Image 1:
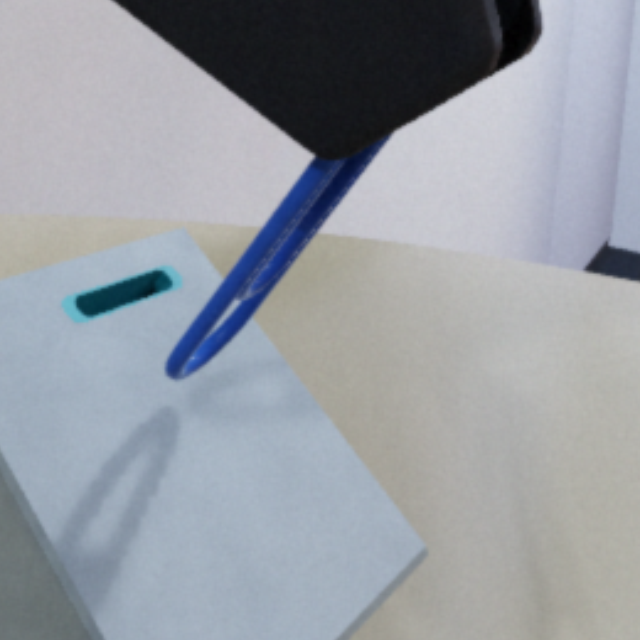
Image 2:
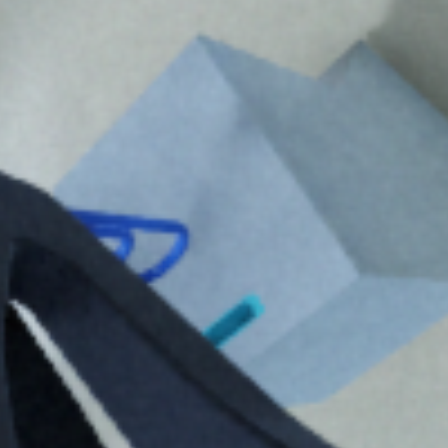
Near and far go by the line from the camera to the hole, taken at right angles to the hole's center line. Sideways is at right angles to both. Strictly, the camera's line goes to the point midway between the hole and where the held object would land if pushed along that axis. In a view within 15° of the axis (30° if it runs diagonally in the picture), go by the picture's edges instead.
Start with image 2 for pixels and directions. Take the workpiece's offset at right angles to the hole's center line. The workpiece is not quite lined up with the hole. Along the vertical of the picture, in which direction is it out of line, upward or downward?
Upward
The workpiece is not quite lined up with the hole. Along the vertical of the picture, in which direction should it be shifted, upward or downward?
Downward
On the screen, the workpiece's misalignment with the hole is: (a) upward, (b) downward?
(a) upward
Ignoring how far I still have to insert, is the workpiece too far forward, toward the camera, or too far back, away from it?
It's too far back.
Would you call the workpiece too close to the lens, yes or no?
No
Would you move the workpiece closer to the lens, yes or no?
Yes
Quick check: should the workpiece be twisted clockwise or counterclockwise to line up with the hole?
clockwise
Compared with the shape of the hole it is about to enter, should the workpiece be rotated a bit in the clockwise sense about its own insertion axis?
Yes
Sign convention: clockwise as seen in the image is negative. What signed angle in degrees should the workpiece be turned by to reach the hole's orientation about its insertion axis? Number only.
-7
